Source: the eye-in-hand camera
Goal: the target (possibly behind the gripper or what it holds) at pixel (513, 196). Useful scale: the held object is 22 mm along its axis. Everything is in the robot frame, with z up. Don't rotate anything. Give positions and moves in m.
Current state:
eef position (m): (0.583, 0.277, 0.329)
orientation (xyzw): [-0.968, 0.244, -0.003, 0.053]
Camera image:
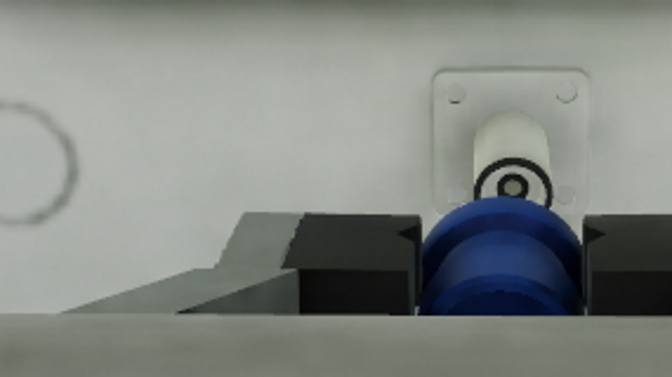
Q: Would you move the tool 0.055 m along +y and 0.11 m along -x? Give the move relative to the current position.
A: (-0.110, 0.055, 0.000)
